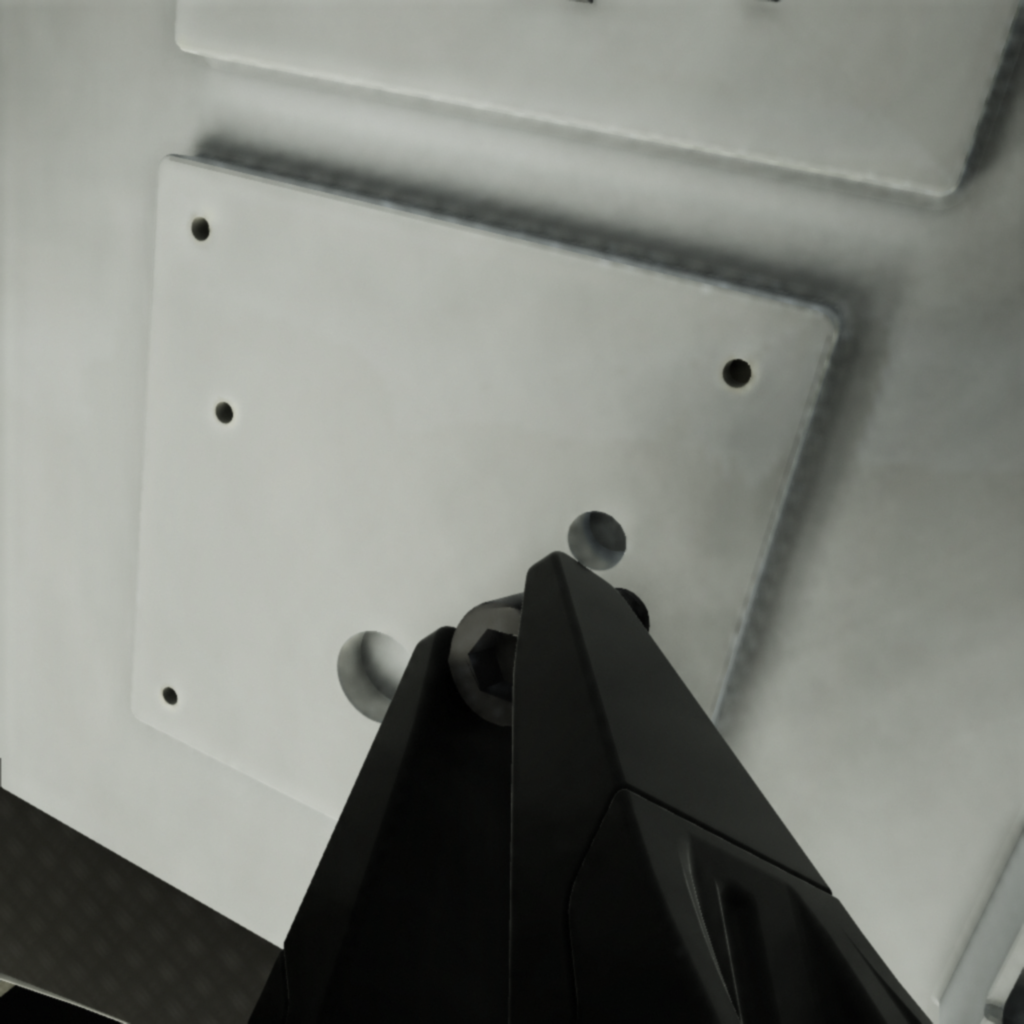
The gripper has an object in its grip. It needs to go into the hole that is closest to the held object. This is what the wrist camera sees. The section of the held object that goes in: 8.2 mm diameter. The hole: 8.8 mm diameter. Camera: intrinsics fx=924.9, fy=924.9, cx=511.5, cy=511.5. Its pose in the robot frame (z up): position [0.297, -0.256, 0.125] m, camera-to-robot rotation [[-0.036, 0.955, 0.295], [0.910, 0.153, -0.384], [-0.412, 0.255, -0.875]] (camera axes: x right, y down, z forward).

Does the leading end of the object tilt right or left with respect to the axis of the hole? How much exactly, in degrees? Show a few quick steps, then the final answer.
Leading end at (620, 619)
20 mm back along its center line: (539, 649)
If it were straight, that would be at (562, 685)
The difference has a component of 26.0 px left
At about 8.74 px/mm, that's 26.0 / 8.74 = 3.0 mm
Its rear end leans asin(3.0 / 20) = 9° that way, so its leading end points right
So: 9° right

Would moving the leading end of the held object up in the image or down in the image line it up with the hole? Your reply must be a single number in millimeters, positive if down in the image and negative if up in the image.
-3.7

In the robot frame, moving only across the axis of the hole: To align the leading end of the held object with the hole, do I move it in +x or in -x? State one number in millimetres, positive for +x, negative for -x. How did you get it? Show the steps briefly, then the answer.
Move right ≈ -9.7 mm, along [-0.04, 1.00, 0.00]
Move down in the image ≈ -3.7 mm, along [1.00, 0.04, 0.00]
x: -9.7 × -0.04 + -3.7 × 1.0 = -3.3 mm
So: -3.3

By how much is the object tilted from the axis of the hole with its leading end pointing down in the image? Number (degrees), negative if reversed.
10

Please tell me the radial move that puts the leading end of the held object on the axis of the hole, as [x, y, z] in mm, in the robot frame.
[-3.3, -9.8, 0.0]

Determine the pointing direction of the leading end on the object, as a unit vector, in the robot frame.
[0.17, 0.16, -0.97]
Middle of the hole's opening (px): (596, 541)
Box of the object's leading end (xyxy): [591, 587, 650, 651]
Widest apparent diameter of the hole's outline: 61 px
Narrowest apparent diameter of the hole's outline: 54 px
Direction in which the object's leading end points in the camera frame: [0.54, -0.07, 0.84]
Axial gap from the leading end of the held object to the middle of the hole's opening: 18.4 mm
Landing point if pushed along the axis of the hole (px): (659, 574)
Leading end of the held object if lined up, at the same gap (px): (549, 581)
